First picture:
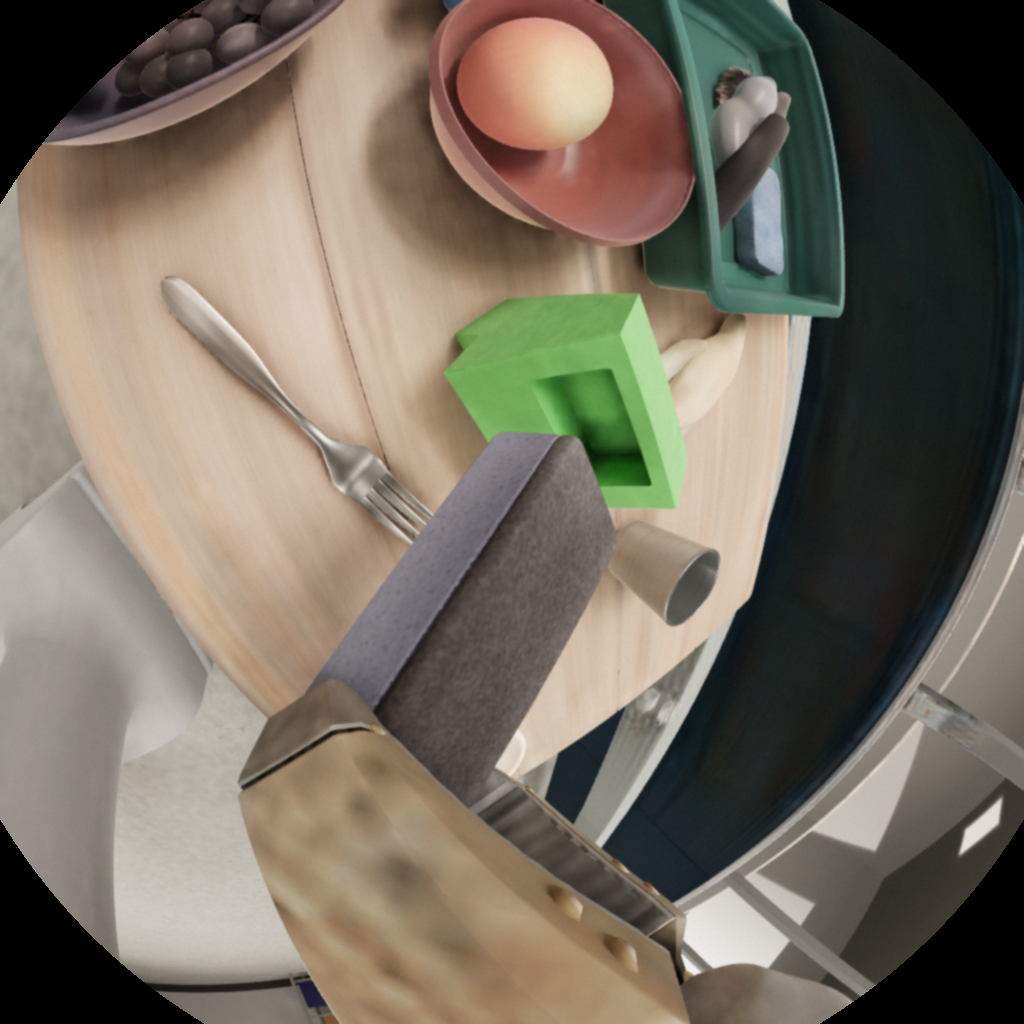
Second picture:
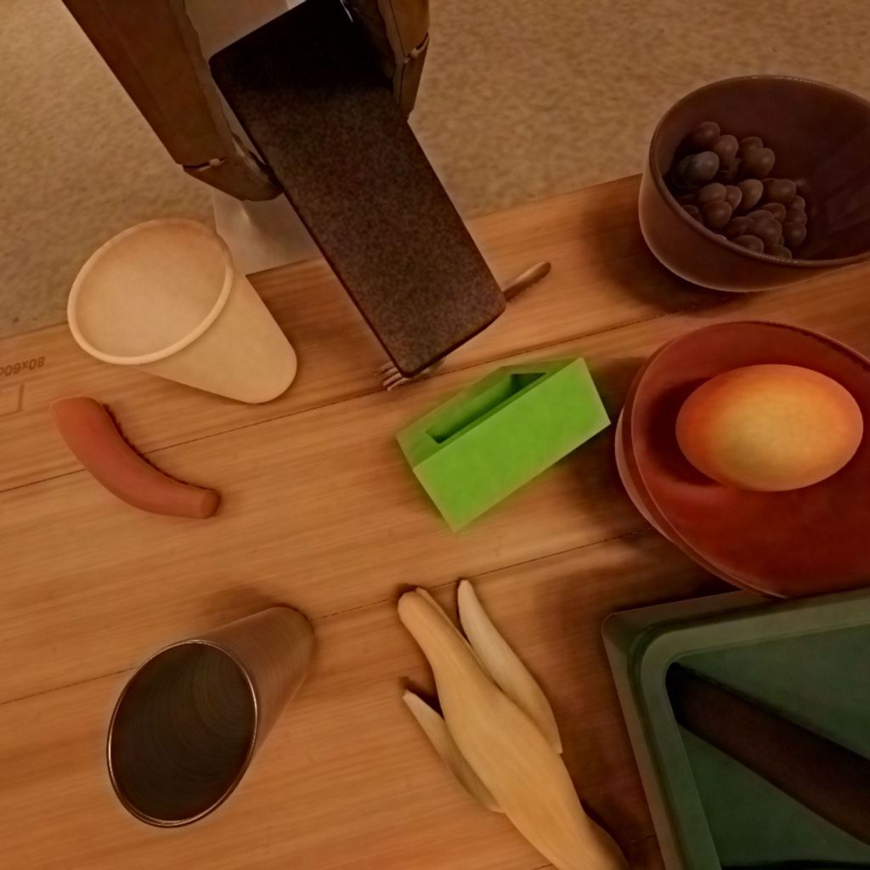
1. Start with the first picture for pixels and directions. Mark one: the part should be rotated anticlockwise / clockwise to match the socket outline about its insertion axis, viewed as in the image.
anticlockwise

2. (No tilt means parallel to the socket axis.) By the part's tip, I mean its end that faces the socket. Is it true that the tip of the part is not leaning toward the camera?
No

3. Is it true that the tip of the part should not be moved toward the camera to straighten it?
Yes

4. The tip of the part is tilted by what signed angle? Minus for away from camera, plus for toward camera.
+5°

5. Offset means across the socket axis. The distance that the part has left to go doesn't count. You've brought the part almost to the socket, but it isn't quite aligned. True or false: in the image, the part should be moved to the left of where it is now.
False

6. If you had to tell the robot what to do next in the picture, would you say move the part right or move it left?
I'd say move it right.

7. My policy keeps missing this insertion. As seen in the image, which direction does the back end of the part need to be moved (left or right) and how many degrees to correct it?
Right, 6 degrees

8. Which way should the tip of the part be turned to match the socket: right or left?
Left

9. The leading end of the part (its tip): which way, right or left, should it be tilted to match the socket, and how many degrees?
Left, 6°
